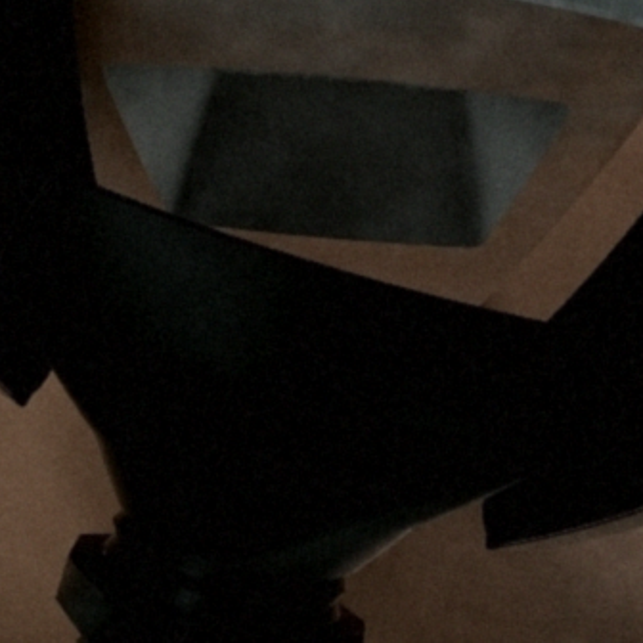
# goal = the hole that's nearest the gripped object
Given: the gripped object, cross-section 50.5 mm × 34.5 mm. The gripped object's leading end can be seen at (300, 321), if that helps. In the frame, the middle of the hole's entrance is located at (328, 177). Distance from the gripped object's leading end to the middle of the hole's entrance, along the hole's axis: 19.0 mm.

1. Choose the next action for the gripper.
Tilt the gripped object's rear end 11 degrees right and 2 degrees farther from the camera, pivoting on its leading end. Roll it 6 degrees counterclockwise, as seen from its rear end. Shift the gripped object 1.5 mm right. Then slide it straight in.
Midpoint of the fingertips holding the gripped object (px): (271, 419)
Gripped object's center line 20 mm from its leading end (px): (246, 497)
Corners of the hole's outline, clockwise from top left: (97, 62), (575, 104), (479, 248), (171, 221)
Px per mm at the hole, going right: 7.8
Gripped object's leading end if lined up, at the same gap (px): (314, 322)
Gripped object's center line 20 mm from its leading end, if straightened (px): (284, 504)
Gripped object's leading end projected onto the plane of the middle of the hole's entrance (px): (316, 177)
